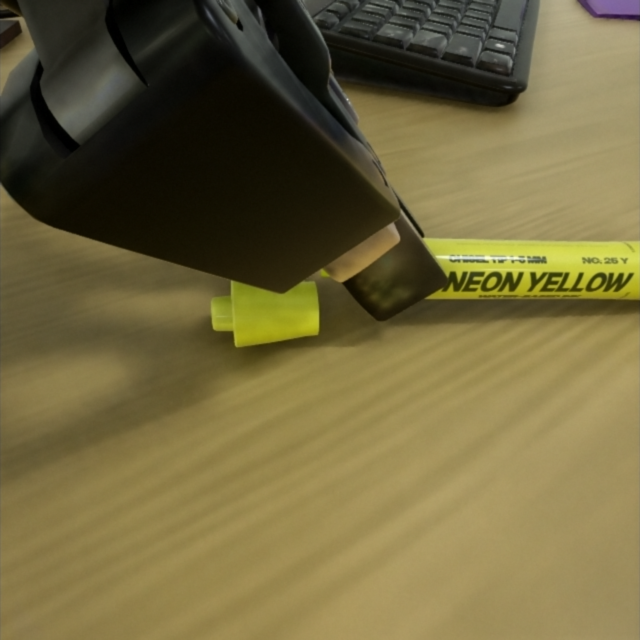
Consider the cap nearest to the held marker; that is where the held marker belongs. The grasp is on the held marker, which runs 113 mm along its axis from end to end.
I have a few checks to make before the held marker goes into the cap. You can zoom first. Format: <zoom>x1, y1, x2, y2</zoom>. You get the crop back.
<zoom>230, 140, 470, 380</zoom>
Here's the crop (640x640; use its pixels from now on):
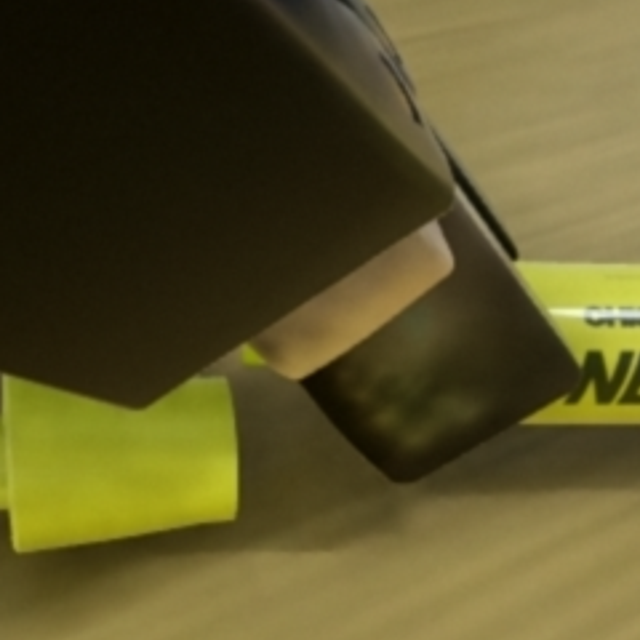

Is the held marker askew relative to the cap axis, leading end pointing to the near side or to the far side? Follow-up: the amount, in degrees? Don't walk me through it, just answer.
near side, 3°
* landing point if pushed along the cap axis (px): (225, 345)
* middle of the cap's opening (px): (228, 448)
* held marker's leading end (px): (241, 345)

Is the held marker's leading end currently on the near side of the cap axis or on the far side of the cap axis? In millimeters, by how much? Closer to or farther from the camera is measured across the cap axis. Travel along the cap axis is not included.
Unclear from this view: somewhere between 4.0 mm to the near side and 6.0 mm to the far side. I'd look again from closer, or from another side.
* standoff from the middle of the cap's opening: 1.7 mm
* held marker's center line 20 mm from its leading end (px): (431, 346)
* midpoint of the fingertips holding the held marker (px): (448, 358)

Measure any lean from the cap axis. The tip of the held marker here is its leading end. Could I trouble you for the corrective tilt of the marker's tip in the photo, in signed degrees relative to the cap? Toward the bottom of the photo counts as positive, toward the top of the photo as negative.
+3°

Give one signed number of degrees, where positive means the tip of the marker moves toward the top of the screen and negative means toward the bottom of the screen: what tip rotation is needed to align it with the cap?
-3
